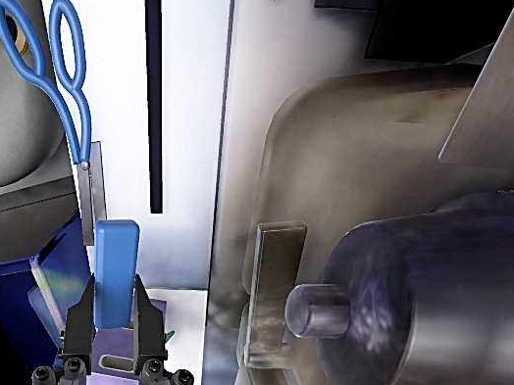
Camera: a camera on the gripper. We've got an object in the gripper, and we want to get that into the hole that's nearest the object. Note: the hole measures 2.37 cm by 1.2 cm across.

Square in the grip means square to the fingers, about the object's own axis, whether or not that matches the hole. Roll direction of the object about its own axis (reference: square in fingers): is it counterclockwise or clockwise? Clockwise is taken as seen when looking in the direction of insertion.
counterclockwise

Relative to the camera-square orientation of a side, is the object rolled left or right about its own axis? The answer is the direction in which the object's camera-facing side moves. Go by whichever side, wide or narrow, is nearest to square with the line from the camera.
right

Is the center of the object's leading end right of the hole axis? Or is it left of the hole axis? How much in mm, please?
left, 6.7 mm

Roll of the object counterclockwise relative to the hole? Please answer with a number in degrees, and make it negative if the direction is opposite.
24

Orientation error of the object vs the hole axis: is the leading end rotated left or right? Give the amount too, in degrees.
right, 1°

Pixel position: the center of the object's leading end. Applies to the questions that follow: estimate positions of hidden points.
[111, 325]

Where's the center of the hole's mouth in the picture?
[118, 363]

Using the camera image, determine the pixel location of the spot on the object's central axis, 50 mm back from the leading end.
[116, 254]

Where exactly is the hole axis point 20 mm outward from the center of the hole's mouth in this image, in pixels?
[120, 342]

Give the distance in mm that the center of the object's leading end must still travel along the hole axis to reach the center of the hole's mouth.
33.2 mm

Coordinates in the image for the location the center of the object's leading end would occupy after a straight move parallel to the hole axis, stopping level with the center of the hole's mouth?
[108, 362]
